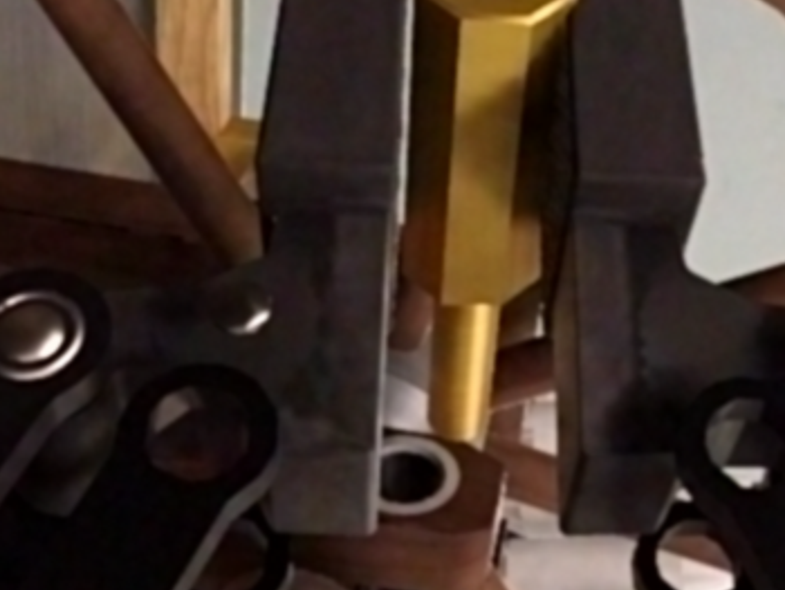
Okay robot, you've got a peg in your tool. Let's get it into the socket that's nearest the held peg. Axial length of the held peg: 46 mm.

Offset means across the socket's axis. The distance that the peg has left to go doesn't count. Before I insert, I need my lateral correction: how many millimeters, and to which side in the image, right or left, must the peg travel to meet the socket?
3.9 mm, left
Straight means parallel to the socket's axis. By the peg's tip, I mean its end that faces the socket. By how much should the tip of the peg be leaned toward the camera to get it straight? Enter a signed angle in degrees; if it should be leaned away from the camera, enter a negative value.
10°
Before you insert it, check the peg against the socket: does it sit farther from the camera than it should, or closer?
Farther
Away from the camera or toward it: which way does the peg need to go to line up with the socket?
toward
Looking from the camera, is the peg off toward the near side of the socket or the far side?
Far side
